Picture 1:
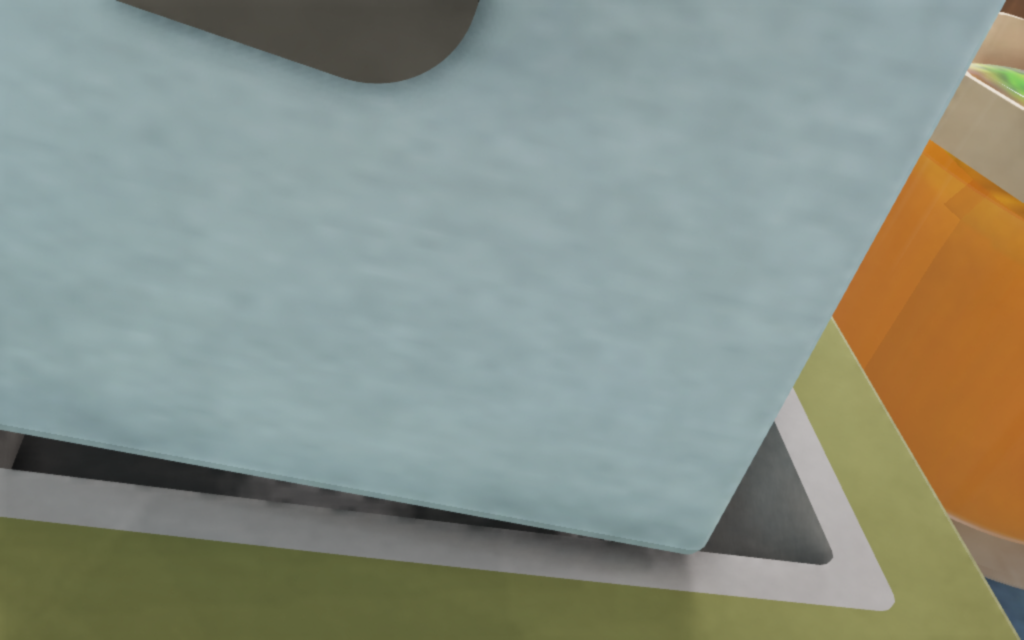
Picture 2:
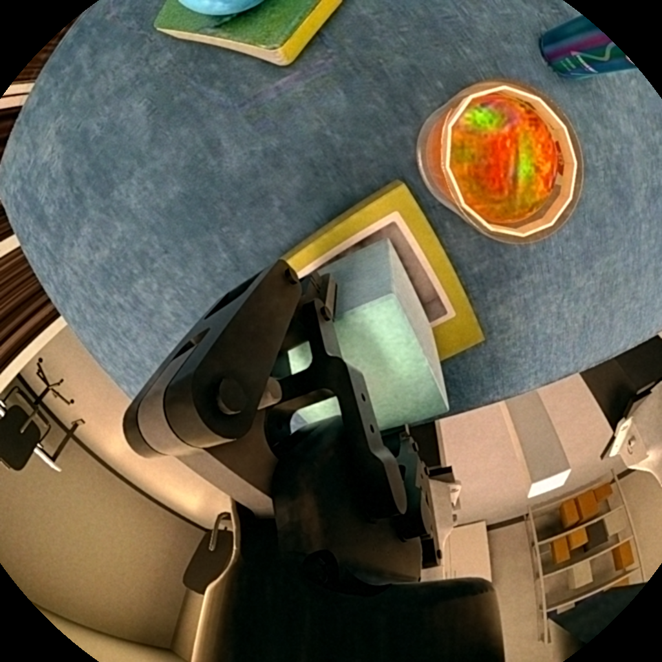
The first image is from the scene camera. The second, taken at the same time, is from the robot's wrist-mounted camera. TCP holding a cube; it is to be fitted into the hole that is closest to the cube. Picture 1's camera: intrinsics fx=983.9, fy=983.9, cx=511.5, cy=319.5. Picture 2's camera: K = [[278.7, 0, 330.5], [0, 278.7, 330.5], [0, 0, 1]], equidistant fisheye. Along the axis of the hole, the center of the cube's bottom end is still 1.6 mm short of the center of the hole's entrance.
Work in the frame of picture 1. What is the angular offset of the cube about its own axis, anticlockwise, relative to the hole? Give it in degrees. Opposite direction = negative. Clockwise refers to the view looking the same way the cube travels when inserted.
-5
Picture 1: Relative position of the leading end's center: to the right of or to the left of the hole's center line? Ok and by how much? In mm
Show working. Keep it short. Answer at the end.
Leading end at (319, 232), hole at (414, 257)
Gap along the axis ≈ 1.6 mm
Pushed straight in, it lands at (316, 245)
Its miss has a component of 97.7 px to the left
Scale that way ≈ 9.62 px/mm
Offset = 97.7 / 9.62 = 10.2 mm
Answer: 10.2 mm left
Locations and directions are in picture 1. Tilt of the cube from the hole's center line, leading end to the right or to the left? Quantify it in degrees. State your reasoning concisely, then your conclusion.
Leading end at (319, 232)
10 mm back along its center line: (334, 147)
If it were straight, that would be at (335, 147)
The difference has a component of 1.5 px to the left
At about 10.54 px/mm, that's 1.5 / 10.54 = 0.1 mm
Its tail end leans asin(0.1 / 10) = 1° that way, so its leading end points to the right
Answer: 1° right
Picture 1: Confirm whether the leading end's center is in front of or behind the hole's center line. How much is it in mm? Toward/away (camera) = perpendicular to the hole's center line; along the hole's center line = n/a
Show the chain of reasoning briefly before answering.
Picture 1: leading end at (319, 232), hole at (414, 257)
Picture 2: leading end at (361, 307), hole at (373, 297)
Let g be the gap along the axis, d the offset away from picture 1's camera, and s the offset to the right in picture 1
s ≈ -10.2 mm
In picture 1 it looks -0.1 mm out along the axis: 0.84 g + 0.54 d + 0.03 s = -0.1
In picture 2 it looks 6.2 mm out along the axis: 0.47 g - 0.8 d - 0.37 s = 6.2
Solving: g = 1.6 mm, d = -2.1 mm
Answer: 2.1 mm in front
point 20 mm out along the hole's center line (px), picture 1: (459, 87)
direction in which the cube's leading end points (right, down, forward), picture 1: [-0.26, 0.78, 0.57]
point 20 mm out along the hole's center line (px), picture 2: (374, 314)
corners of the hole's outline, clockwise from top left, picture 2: (293, 283), (393, 219), (448, 313), (357, 358)
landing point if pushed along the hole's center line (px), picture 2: (361, 306)
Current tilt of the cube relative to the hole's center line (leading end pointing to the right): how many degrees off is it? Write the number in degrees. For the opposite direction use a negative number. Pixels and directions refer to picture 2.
1
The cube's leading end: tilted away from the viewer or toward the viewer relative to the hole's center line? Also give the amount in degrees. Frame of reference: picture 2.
0°
